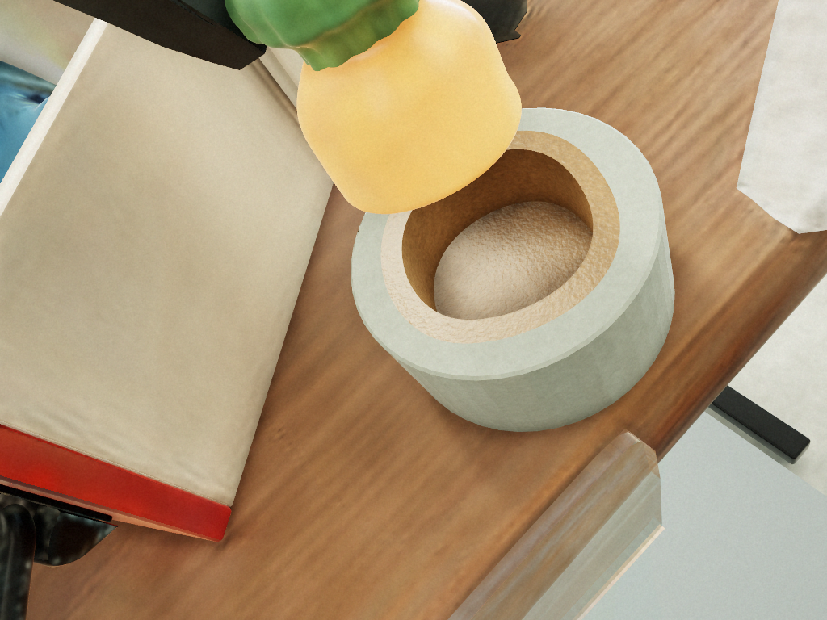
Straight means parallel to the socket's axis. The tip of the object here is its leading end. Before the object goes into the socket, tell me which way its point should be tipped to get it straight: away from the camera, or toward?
Away
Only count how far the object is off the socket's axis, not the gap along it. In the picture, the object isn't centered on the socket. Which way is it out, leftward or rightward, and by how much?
Leftward, 2.5 mm
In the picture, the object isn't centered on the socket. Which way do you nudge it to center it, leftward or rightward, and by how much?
Rightward, 2.5 mm
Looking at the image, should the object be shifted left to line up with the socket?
No
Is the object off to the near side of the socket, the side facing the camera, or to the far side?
far
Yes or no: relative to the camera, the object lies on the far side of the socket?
Yes
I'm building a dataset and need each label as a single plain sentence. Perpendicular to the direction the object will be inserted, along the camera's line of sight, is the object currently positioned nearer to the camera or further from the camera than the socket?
It is positioned further from the camera.
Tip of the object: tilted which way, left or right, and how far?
2° to the right
